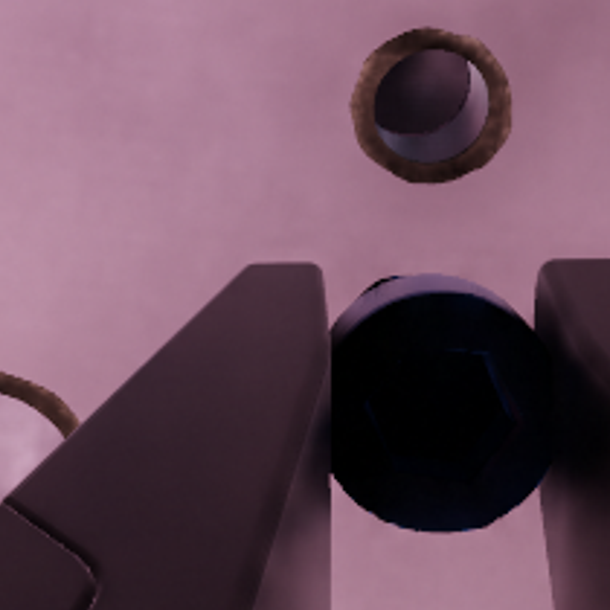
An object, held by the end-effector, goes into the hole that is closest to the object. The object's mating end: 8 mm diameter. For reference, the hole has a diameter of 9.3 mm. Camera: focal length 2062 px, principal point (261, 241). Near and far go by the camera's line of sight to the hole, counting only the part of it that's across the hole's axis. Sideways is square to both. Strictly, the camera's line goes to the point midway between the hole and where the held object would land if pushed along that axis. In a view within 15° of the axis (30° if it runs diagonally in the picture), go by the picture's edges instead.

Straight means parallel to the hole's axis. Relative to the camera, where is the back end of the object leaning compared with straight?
Toward the camera
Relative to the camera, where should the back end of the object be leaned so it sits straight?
Away from the camera
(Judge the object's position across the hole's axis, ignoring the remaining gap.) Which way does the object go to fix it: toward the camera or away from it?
Toward the camera, 2.2 mm.
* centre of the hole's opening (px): (432, 107)
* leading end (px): (404, 336)
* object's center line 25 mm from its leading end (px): (435, 404)
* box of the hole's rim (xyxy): [373, 49, 490, 164]
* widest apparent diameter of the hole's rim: 118 px
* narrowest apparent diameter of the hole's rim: 113 px
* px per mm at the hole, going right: 12.7
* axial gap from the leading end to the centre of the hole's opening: 34.9 mm
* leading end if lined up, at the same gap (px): (521, 235)
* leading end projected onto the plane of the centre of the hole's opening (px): (339, 189)
